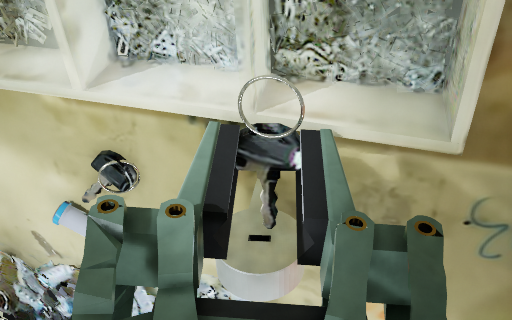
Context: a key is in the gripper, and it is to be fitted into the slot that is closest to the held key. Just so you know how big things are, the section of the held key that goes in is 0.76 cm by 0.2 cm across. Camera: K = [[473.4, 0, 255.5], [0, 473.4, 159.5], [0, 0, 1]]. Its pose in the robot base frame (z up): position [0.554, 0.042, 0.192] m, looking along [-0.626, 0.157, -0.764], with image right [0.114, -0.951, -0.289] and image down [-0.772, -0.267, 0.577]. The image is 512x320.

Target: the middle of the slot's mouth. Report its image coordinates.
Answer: [259, 238]
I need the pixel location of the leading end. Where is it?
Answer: [269, 227]
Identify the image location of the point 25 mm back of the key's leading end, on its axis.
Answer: [268, 185]
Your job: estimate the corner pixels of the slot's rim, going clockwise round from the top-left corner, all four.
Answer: [250, 235], [269, 235], [269, 241], [249, 240]
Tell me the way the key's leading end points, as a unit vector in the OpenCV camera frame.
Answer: [0.03, 0.78, 0.62]
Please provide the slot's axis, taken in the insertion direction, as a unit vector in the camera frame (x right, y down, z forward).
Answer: [0.02, 0.80, 0.60]
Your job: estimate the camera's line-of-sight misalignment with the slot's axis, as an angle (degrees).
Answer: 44.0
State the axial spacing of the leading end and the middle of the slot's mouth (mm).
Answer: 9
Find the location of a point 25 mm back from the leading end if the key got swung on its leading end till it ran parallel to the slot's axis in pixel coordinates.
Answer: [269, 184]
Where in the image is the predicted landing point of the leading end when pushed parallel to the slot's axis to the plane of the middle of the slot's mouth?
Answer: [269, 241]
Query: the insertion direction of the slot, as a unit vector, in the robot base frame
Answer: [-0.99, -0.14, 0.00]
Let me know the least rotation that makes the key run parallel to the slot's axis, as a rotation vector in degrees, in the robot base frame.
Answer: [0, 2, 0]
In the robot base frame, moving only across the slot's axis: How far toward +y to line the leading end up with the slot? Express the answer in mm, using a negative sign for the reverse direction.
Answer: 5
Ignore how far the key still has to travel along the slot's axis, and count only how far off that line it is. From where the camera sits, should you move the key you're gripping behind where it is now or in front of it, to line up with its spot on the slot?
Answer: Behind
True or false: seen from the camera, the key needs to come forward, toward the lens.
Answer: False
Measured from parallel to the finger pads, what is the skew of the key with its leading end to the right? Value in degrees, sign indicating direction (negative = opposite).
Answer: 4.2
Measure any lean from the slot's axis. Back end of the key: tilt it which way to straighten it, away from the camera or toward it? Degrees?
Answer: Away from the camera, 1.8°
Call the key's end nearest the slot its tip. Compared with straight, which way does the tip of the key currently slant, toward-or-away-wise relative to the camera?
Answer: Away from the camera
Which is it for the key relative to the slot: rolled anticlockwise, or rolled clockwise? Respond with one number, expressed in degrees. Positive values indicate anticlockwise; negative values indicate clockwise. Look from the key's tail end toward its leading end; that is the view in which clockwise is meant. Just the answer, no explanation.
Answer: 1.0
